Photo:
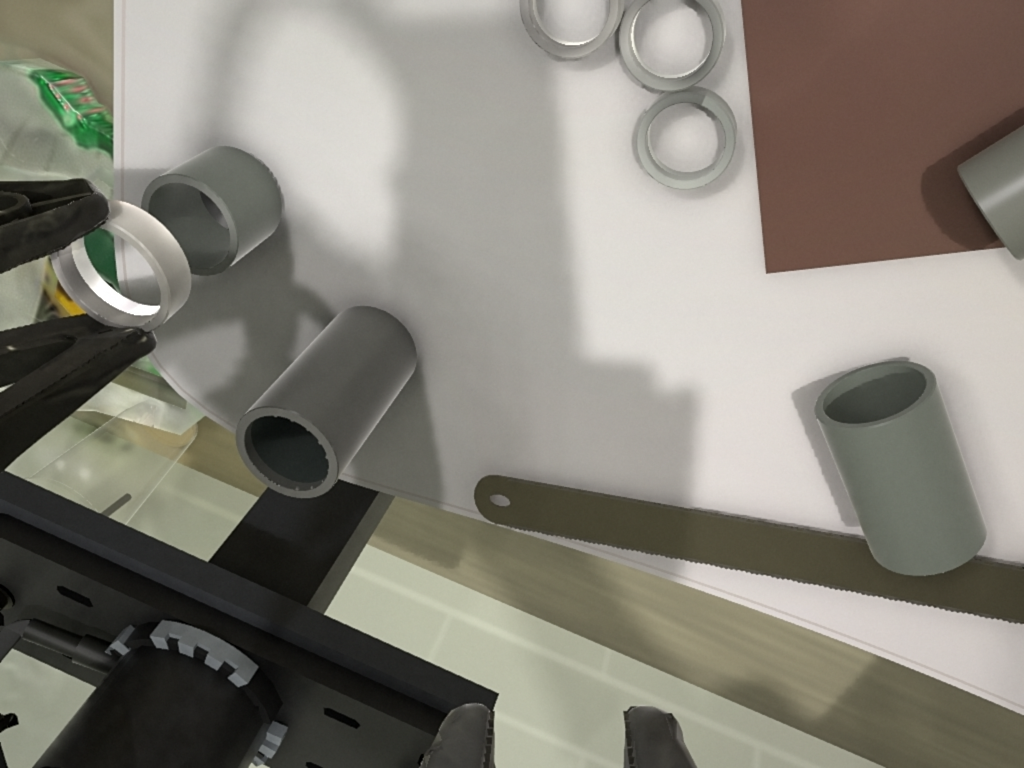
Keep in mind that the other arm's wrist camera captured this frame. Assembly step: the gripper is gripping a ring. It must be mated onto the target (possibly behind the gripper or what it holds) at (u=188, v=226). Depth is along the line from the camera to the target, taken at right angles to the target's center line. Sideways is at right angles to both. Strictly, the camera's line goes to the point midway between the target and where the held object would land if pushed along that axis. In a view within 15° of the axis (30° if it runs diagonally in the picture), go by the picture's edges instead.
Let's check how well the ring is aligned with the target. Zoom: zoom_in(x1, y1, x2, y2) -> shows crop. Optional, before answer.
zoom_in(30, 90, 400, 460)
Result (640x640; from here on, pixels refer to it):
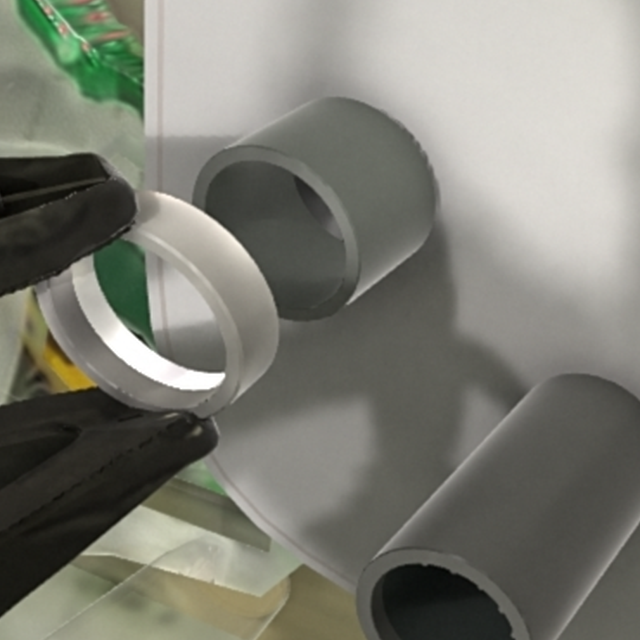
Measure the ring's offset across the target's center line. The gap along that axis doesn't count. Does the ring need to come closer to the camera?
No.
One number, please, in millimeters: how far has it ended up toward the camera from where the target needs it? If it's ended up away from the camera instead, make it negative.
+12.0 mm
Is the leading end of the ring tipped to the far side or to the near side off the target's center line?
near side
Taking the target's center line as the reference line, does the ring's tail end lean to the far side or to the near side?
far side
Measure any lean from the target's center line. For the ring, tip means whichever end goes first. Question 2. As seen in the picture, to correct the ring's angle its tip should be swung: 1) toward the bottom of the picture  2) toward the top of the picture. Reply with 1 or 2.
1
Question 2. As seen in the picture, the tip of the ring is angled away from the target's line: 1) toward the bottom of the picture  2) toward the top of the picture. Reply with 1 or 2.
2
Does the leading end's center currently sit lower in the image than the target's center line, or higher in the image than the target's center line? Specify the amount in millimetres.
higher, 0.8 mm
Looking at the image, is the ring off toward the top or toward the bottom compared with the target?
It's off toward the top of the image.
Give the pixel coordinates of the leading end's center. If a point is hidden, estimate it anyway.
(178, 292)
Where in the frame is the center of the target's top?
(274, 236)
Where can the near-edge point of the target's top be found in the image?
(336, 196)
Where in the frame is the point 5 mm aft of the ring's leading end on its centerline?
(152, 312)
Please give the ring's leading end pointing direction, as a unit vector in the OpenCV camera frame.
[0.27, -0.58, 0.77]
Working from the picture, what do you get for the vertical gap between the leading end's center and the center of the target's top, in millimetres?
32.0 mm
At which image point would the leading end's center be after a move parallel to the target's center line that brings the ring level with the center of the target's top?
(326, 194)
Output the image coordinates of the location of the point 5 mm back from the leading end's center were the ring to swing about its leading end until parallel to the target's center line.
(151, 309)
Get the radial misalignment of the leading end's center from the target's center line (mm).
12.0 mm
